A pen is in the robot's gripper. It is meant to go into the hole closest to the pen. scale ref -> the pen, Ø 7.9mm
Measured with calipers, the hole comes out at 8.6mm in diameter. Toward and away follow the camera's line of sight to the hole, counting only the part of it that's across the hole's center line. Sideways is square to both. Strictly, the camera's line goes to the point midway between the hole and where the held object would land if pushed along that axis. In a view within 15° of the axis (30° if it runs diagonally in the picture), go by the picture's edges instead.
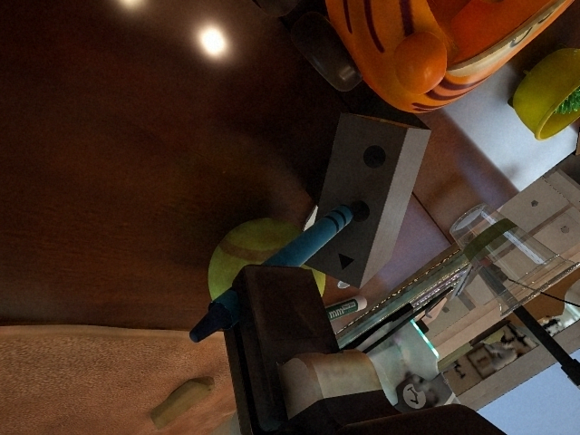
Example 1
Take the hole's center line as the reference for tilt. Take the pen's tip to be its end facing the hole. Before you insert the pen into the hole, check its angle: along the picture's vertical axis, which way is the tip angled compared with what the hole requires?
Up
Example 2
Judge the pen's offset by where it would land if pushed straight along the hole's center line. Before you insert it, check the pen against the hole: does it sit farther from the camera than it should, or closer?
Farther
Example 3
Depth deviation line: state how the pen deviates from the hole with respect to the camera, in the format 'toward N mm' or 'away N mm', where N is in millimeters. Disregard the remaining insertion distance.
away 4.4 mm
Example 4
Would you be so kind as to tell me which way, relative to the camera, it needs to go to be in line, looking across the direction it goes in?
Toward the camera
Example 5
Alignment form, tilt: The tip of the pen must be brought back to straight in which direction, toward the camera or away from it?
The tip must be brought back 7.1° away from the camera.
